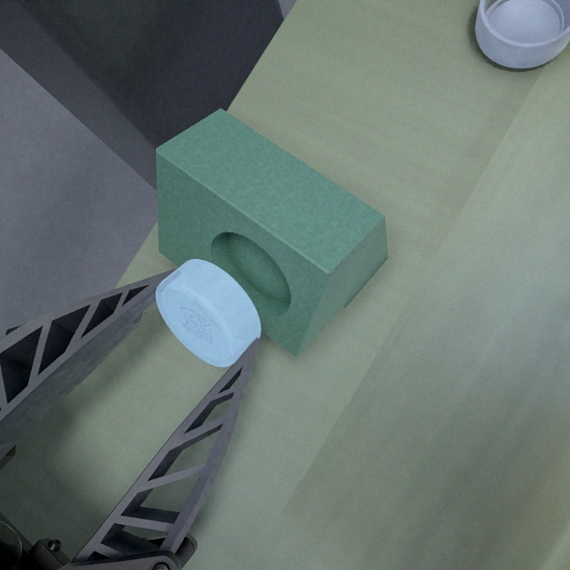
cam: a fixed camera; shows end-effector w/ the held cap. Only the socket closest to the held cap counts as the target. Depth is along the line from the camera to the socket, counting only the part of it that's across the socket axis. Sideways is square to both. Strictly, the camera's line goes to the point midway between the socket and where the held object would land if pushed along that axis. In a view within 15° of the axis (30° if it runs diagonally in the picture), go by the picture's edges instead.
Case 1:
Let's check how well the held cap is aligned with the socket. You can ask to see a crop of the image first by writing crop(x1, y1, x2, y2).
crop(160, 220, 320, 380)
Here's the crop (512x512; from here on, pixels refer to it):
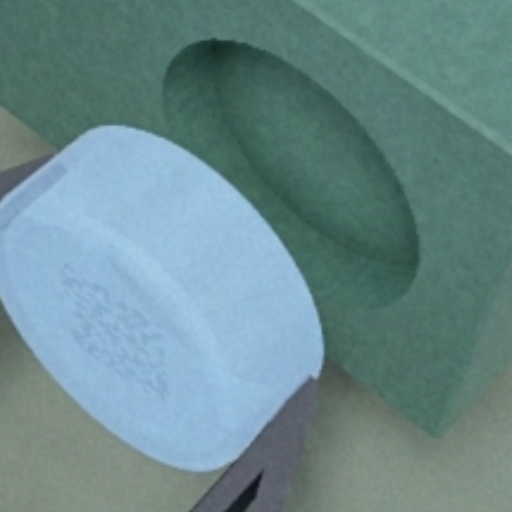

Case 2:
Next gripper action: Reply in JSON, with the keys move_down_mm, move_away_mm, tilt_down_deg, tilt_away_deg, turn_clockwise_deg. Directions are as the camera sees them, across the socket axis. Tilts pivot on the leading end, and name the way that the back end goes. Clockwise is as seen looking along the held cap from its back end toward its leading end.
{"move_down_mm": -0.1, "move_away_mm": -0.1, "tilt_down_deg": 1, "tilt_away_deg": 1, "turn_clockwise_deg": 0}

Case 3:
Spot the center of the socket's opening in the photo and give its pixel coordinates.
[286, 179]

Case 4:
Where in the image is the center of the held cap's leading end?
[193, 264]

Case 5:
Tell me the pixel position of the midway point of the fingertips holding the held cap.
[185, 272]

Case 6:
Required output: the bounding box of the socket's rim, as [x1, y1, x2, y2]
[162, 38, 419, 308]

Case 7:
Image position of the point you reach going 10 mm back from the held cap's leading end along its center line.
[121, 328]

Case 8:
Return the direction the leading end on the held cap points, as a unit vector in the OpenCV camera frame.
[0.61, -0.57, 0.55]

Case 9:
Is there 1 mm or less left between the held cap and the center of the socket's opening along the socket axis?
No

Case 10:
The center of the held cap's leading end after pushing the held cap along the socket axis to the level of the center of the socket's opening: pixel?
[287, 180]

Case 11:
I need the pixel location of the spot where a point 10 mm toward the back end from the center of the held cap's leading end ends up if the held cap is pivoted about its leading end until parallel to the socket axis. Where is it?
[122, 329]
